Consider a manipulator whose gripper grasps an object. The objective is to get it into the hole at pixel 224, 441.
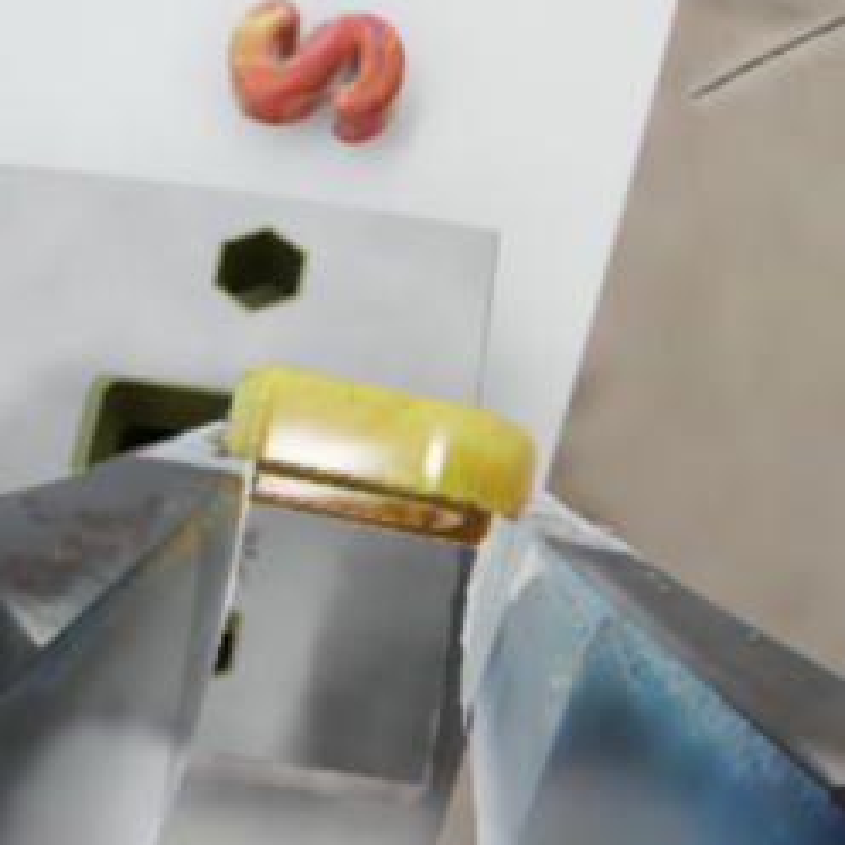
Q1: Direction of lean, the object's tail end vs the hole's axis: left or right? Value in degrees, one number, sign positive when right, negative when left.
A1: 3
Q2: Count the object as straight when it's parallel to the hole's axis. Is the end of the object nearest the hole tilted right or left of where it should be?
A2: left
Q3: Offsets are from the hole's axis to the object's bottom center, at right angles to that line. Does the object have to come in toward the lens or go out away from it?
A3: out
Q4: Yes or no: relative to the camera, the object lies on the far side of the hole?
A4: No
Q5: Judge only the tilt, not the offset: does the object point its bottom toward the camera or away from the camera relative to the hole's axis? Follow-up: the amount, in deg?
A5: Away, 9°
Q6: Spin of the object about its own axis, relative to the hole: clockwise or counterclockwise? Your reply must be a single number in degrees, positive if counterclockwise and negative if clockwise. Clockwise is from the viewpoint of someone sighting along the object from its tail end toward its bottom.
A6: -1
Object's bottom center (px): (363, 485)
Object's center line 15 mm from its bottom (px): (386, 449)
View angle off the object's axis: 12°
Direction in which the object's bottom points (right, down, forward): [-0.11, 0.11, 0.99]
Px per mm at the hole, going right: 9.8
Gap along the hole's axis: 16 mm
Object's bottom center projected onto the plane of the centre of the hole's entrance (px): (354, 538)
